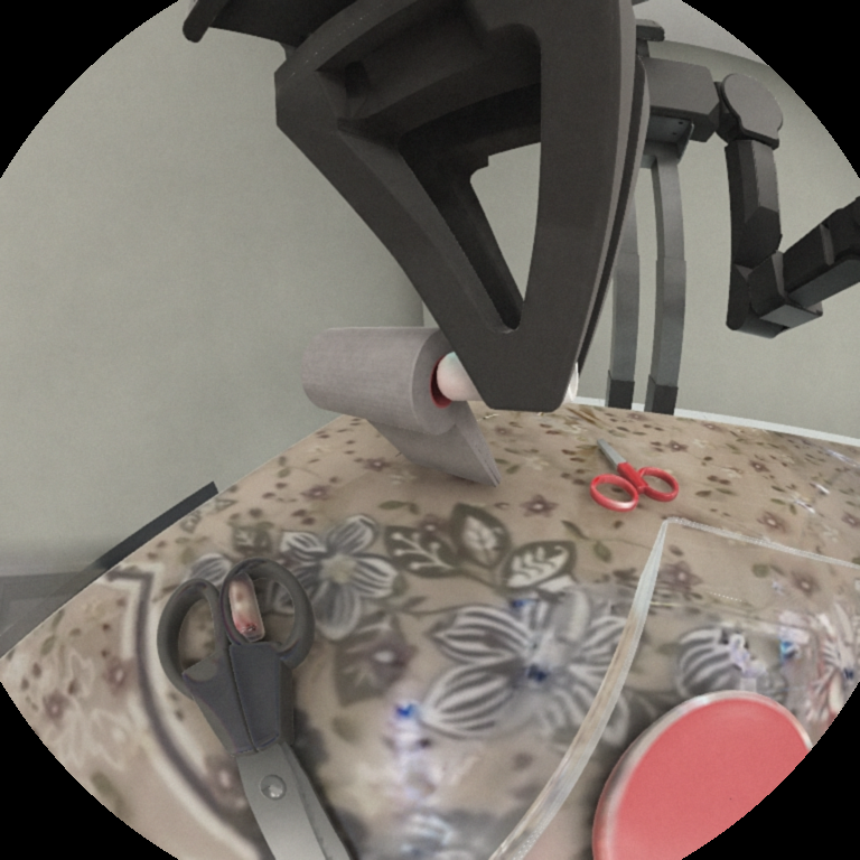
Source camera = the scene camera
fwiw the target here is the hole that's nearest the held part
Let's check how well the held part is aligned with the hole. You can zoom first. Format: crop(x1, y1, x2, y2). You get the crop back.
crop(350, 260, 600, 510)
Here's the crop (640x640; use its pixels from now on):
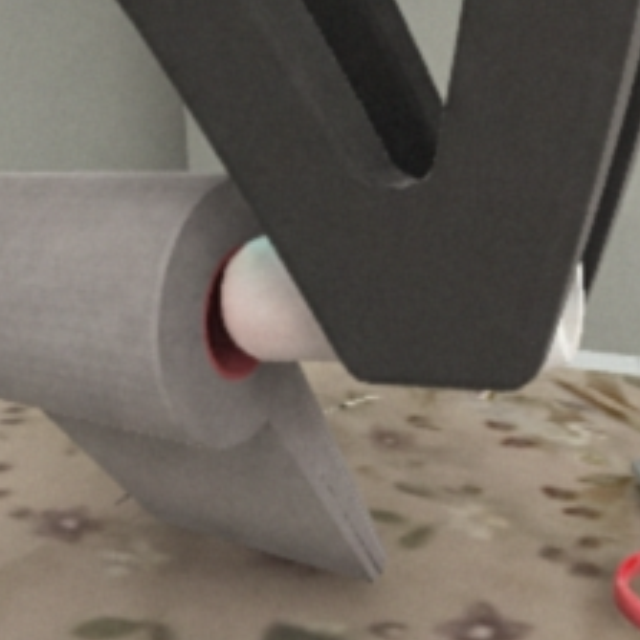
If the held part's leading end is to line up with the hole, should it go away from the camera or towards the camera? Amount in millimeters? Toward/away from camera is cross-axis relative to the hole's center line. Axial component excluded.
away, 2.7 mm
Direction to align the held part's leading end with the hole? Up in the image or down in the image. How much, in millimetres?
down, 1.3 mm
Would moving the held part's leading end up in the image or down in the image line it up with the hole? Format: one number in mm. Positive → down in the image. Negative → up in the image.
1.3
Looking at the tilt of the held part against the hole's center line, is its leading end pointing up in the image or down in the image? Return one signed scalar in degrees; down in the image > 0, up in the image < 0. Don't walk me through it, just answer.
7
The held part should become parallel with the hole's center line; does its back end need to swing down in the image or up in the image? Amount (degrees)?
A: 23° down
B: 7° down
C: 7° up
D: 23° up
B
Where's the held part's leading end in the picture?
(251, 299)
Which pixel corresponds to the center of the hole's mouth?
(242, 312)
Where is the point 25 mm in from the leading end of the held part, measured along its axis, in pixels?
(529, 298)
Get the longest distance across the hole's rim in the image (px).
125 px
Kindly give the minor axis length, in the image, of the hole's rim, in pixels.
67 px
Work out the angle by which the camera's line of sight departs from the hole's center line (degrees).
58°
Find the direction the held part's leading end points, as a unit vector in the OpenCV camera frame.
[-0.80, -0.07, 0.59]
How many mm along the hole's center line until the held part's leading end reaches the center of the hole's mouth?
2.4 mm
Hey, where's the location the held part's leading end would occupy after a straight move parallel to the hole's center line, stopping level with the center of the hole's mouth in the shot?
(228, 296)
